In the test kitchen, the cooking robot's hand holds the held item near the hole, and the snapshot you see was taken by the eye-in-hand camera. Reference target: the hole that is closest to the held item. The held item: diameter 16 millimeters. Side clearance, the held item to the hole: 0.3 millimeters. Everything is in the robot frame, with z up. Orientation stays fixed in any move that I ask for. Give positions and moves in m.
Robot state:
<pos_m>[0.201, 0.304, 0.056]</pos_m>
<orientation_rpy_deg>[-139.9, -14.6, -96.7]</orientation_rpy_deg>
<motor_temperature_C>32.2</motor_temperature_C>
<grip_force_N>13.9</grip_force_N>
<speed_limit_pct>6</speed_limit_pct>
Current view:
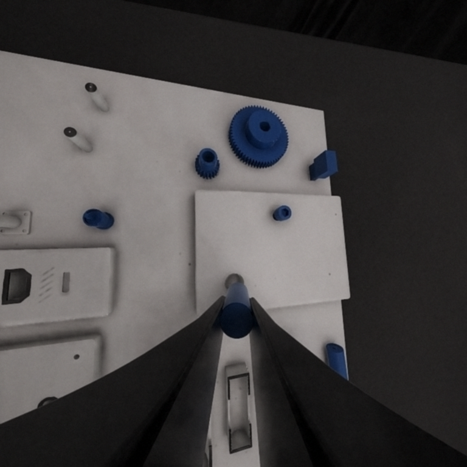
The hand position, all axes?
[0.201, 0.304, 0.056]
